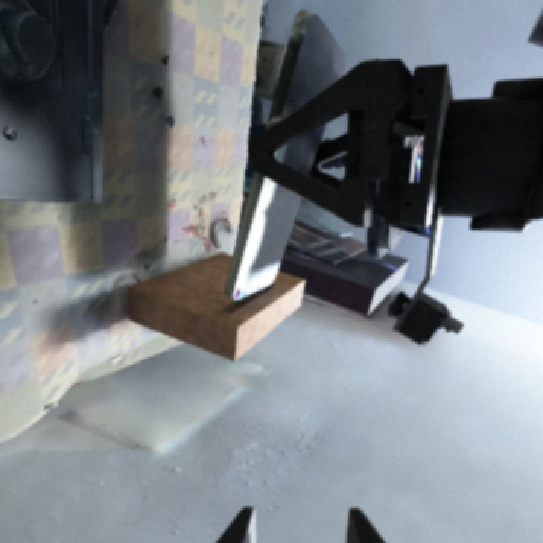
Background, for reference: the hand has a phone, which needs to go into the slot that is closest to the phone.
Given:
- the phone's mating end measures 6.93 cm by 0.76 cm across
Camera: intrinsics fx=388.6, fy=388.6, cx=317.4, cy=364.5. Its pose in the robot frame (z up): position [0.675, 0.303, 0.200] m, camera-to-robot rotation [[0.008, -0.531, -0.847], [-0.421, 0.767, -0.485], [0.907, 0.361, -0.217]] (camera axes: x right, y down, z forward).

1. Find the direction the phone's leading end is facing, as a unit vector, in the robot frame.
[-0.83, 0.53, -0.13]

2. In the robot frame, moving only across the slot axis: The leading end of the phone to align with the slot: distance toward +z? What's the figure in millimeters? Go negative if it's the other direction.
-0.4

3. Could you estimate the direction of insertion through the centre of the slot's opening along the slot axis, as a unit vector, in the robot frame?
[-0.88, 0.47, 0.00]

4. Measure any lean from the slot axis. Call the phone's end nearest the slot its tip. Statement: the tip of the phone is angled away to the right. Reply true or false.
false

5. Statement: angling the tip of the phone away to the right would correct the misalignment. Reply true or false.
true

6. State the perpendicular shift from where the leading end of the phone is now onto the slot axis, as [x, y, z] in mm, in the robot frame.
[-1.2, -2.4, -0.4]

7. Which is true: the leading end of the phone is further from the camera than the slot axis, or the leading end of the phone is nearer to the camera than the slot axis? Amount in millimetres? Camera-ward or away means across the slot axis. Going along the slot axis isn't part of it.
Unclear from this view: probably between 6.0 mm nearer and 6.0 mm further. A closer look or another angle would help.

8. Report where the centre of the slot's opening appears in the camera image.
(250, 296)

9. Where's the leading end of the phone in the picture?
(250, 290)

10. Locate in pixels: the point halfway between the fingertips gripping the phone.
(277, 162)

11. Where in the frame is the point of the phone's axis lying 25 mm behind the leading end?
(259, 259)

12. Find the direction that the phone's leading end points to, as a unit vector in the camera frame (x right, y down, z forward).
[-0.35, 0.81, 0.48]

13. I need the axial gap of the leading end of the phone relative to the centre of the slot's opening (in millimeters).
6.0

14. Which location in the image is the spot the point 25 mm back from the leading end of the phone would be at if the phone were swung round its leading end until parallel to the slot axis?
(254, 257)

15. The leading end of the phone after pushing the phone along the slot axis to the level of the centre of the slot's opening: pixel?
(249, 297)
